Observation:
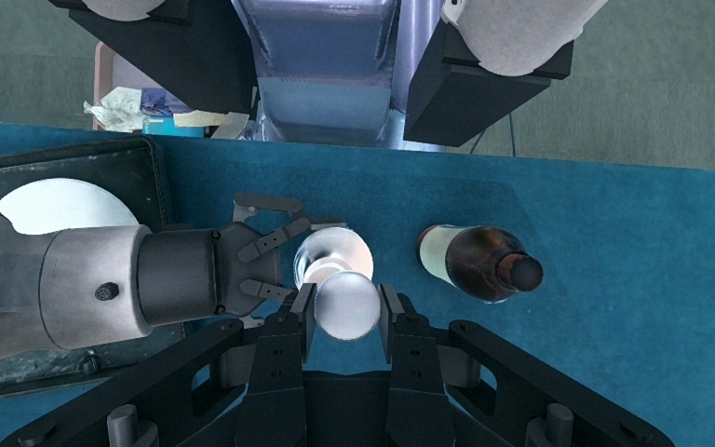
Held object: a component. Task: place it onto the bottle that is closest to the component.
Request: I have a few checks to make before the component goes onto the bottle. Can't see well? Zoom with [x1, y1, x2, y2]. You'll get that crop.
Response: [270, 210, 400, 340]
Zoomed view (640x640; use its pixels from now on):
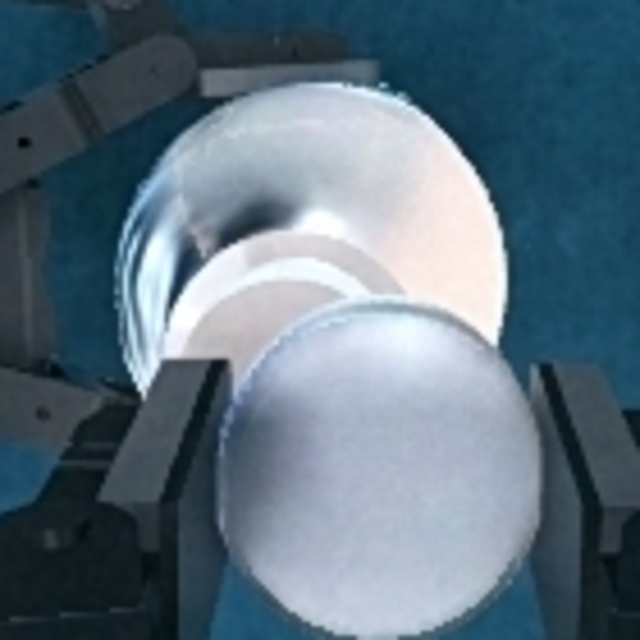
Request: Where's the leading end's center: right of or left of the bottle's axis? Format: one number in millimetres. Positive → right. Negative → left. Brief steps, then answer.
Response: Leading end at (380, 439), bottle at (286, 391)
Gap along the axis ≈ 3.3 mm
Pushed straight on, it lands at (379, 432)
Its miss has a component of 93.1 px right
Scale that way ≈ 8.94 px/mm
Offset = 93.1 / 8.94 = 10.4 mm
So: 10.4
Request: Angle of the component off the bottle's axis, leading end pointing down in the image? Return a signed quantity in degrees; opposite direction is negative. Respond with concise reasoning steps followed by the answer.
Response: Leading end at (380, 439)
10 mm back along its center line: (380, 465)
If it were straight, that would be at (381, 464)
The difference has a component of 1.1 px down in the image
At about 9.77 px/mm, that's 1.1 / 9.77 = 0.1 mm
Its rear end leans asin(0.1 / 10) = 1° that way, so its leading end points up in the image
So: -1
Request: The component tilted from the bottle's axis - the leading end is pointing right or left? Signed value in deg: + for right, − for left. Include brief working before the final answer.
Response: Leading end at (380, 439)
10 mm back along its center line: (380, 465)
If it were straight, that would be at (381, 464)
The difference has a component of 1.0 px left
At about 9.71 px/mm, that's 1.0 / 9.71 = 0.1 mm
Its rear end leans asin(0.1 / 10) = 1° that way, so its leading end points right
So: 1
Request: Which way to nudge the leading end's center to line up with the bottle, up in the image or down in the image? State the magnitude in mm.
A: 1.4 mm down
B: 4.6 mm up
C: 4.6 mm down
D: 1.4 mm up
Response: B
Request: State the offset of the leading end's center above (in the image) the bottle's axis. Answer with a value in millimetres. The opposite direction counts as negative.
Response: -4.6
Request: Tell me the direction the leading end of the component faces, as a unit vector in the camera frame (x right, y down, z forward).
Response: [-0.03, -0.01, 1.00]
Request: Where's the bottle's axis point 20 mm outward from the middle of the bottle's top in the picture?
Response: (275, 437)
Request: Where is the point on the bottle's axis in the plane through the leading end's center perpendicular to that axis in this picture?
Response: (285, 398)
